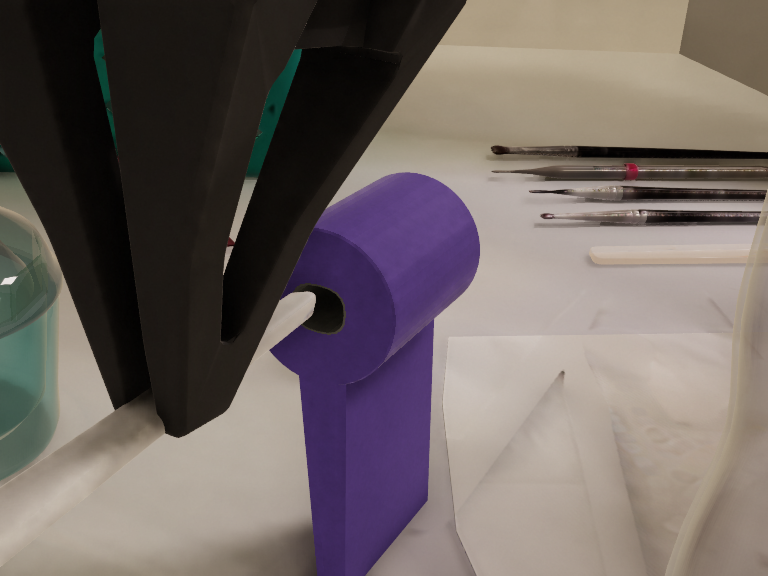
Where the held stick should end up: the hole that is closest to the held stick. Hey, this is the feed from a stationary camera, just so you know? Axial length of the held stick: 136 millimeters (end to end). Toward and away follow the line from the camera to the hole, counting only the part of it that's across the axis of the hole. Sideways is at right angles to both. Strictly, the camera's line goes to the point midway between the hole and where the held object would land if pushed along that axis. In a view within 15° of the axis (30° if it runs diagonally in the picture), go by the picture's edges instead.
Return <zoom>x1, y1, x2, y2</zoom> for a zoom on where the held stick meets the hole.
<zoom>250, 180, 410, 340</zoom>
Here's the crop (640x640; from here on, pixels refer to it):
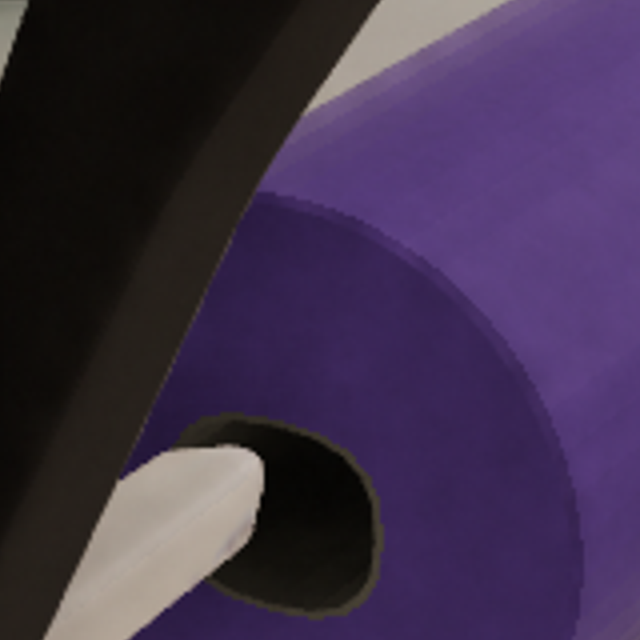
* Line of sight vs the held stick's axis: 37 degrees
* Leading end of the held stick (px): (241, 471)
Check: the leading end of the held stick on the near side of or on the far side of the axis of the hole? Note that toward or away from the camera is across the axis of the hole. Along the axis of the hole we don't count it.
Near side
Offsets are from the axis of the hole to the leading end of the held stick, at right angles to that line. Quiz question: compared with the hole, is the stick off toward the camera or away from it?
Toward it
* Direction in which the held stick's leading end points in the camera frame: [0.43, -0.35, 0.83]
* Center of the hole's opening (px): (273, 516)
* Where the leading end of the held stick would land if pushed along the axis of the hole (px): (338, 404)
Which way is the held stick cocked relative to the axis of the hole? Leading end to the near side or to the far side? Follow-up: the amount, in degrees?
1 degree to the near side
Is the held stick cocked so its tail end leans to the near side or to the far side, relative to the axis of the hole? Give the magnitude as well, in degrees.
1 degree to the far side
